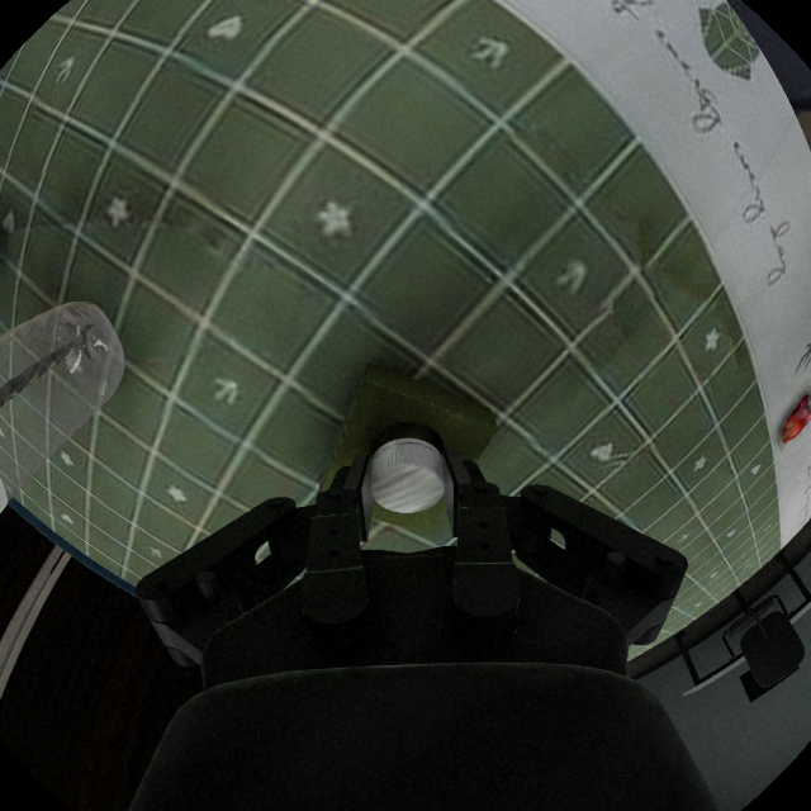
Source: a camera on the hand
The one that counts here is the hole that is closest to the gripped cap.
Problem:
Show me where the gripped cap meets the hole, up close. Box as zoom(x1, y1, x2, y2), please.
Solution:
zoom(350, 400, 480, 530)
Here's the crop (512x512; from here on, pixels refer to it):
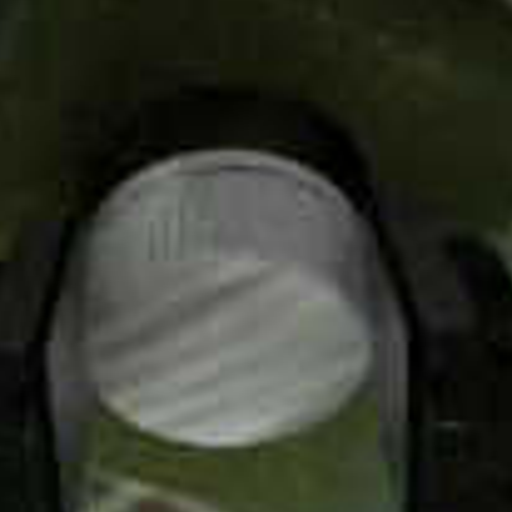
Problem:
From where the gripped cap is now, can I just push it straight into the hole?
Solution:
Not yet. Swing the gripped cap's tail end 5 degrees toward the camera, pivoting on its leading end. Then guide it straight in.
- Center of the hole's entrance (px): [223, 210]
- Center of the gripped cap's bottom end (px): [225, 253]
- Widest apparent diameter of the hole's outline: 298 px
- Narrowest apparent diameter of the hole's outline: 235 px
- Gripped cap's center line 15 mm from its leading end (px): [229, 353]
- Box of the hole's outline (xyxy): [75, 84, 372, 320]
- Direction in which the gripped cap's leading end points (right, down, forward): [-0.03, -0.58, 0.81]
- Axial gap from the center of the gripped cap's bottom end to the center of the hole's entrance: 8.2 mm
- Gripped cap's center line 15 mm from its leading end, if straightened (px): [230, 345]
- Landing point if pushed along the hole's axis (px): [222, 209]
